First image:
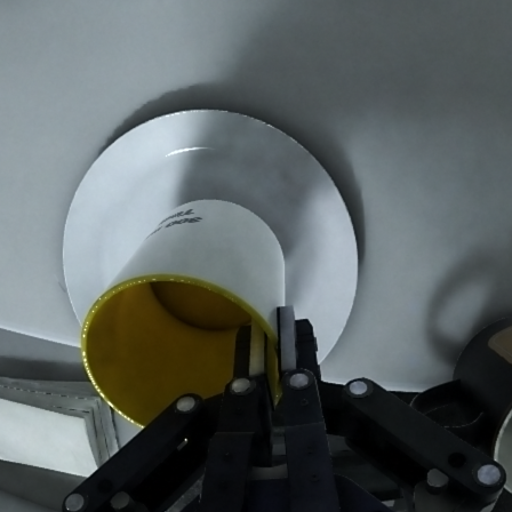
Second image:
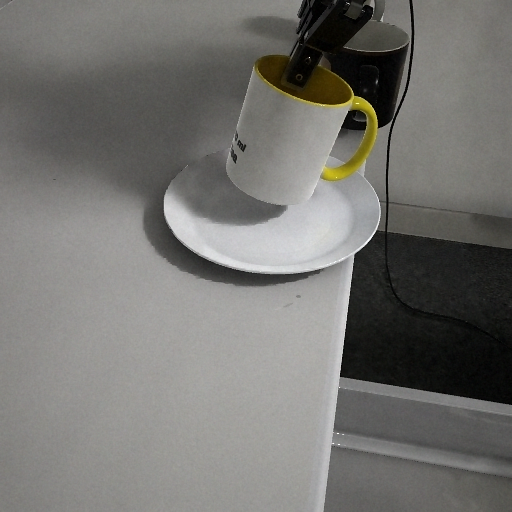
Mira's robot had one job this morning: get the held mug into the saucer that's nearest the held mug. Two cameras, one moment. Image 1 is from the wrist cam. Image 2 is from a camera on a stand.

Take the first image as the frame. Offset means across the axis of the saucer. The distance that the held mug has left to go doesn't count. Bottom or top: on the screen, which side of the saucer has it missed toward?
top
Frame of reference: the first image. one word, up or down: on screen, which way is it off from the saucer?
up
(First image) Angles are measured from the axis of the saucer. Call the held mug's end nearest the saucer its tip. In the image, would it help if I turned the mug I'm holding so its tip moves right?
Yes
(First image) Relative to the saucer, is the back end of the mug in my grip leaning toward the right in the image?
Yes
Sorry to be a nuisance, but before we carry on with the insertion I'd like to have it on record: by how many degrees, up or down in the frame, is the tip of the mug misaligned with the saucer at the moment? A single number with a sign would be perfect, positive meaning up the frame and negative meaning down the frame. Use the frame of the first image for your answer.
+15°
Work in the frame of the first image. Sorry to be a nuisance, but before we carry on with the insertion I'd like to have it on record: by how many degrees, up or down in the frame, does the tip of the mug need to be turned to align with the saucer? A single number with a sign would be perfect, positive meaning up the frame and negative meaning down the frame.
-15°
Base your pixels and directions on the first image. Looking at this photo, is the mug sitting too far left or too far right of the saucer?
It's sitting too far right.
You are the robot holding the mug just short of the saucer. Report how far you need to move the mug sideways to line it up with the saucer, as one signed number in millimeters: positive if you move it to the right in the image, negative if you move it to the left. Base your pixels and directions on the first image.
-12 mm
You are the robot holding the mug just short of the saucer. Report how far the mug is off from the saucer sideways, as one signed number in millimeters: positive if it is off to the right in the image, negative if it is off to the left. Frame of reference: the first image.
+12 mm
